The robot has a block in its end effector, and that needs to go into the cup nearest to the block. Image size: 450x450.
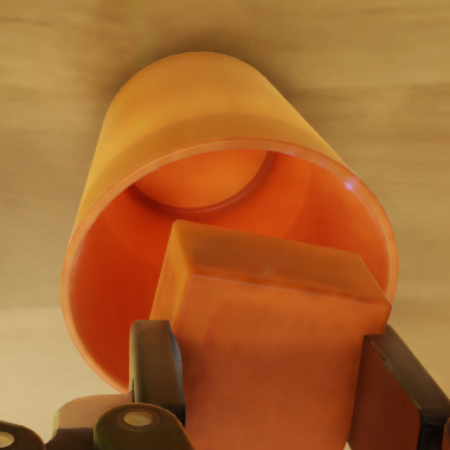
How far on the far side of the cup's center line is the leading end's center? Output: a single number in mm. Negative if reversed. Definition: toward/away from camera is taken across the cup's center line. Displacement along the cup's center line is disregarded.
-10
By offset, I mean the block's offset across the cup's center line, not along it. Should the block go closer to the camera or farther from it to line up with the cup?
Farther
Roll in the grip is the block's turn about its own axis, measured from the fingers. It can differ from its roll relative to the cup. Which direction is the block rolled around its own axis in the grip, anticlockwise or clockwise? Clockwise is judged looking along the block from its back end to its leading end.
clockwise
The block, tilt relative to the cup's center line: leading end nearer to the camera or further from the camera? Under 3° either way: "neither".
further
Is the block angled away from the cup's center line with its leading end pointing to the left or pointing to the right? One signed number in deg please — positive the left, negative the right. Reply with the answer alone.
3
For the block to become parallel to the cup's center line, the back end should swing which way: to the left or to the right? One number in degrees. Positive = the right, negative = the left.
-3
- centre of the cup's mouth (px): (228, 293)
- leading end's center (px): (243, 318)
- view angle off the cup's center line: 35°
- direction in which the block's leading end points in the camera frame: [0.00, -0.38, 0.93]
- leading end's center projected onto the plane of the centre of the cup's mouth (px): (228, 255)
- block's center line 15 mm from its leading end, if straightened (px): (253, 365)
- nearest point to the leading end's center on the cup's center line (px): (243, 358)
